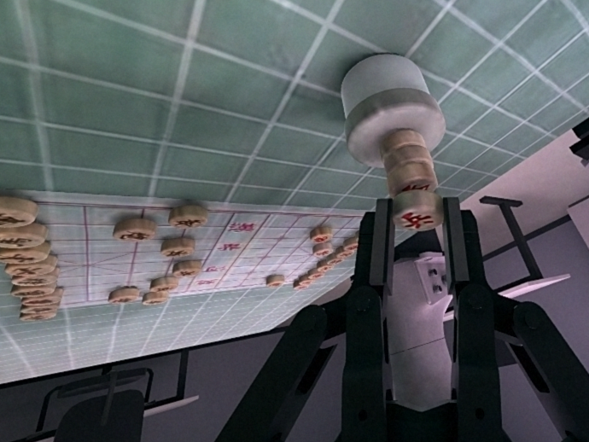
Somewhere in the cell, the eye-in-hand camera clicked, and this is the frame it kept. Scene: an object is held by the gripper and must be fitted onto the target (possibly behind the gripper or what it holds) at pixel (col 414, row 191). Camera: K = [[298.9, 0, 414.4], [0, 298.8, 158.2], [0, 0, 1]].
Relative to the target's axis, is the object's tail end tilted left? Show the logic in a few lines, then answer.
Leading end at (417, 201)
10 mm back along its center line: (418, 220)
If it were straight, that would be at (423, 221)
The difference has a component of 5.1 px left
At about 2.16 px/mm, that's 5.1 / 2.16 = 2.4 mm
Its tail end leans asin(2.4 / 10) = 14° that way, so its leading end points right
=> Yes
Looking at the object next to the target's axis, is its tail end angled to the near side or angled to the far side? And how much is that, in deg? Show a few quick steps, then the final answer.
If it were straight, the object would be seen about 67° from end-on
It's seen about 61° from end-on
Its tail end leans 67 - 61 = 6° to the near side, so its leading end points to the far side
=> Near side, 6 deg
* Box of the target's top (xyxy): [390, 178, 438, 203]
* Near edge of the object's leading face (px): (414, 188)
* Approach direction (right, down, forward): [-0.26, -0.82, 0.51]
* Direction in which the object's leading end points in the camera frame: [-0.01, -0.80, 0.60]
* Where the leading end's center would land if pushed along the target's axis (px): (414, 189)
